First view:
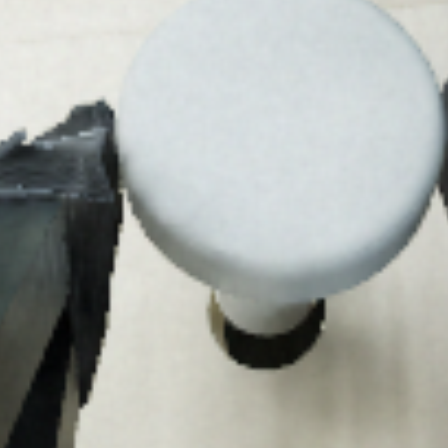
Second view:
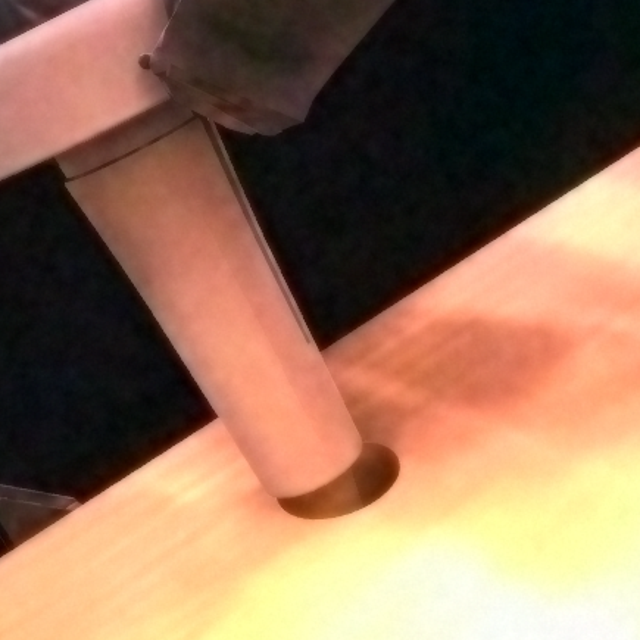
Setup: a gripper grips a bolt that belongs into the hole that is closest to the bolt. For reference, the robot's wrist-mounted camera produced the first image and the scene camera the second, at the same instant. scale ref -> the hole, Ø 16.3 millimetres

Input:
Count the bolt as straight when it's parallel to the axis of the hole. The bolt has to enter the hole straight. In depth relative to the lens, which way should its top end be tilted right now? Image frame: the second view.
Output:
Toward the lens
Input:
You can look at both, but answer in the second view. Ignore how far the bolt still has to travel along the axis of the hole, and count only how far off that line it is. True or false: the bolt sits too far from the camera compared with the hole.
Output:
False
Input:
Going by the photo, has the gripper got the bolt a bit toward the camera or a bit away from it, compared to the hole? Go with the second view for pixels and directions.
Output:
A bit toward the camera, 1 mm.
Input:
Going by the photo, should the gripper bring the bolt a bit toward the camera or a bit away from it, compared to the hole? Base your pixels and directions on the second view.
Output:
A bit away from the camera, 1 mm.
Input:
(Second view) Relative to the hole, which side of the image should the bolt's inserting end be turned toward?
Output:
Left
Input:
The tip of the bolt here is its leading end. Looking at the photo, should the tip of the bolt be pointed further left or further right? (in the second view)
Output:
It should be pointed further left.
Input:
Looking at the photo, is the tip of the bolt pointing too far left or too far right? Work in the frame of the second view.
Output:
It's pointing too far right.
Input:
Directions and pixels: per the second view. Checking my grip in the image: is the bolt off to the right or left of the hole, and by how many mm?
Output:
Left, 2 mm
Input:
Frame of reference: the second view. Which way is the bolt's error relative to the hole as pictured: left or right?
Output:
Left
